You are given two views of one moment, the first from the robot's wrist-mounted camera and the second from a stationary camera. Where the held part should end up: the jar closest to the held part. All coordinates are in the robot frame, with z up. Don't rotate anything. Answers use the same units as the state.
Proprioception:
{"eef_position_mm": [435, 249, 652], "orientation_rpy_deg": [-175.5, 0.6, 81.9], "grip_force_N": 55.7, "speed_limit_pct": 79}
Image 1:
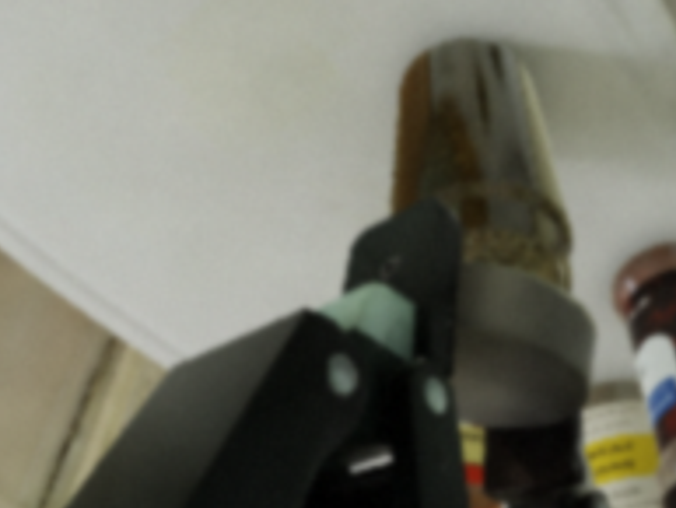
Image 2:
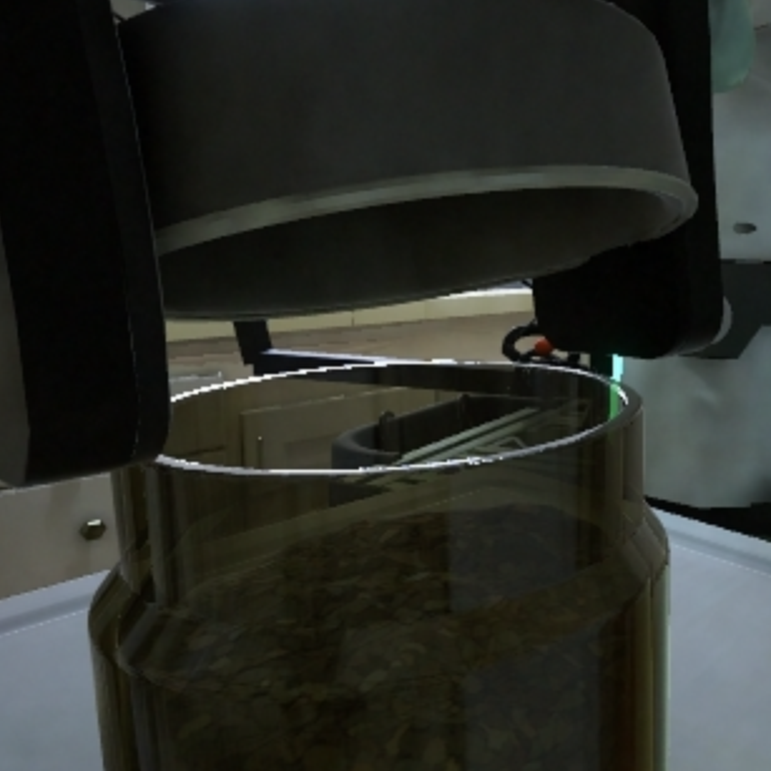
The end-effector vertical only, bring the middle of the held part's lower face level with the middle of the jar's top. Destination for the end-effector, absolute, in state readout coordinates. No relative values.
[435, 249, 641]
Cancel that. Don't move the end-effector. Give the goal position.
[435, 249, 652]
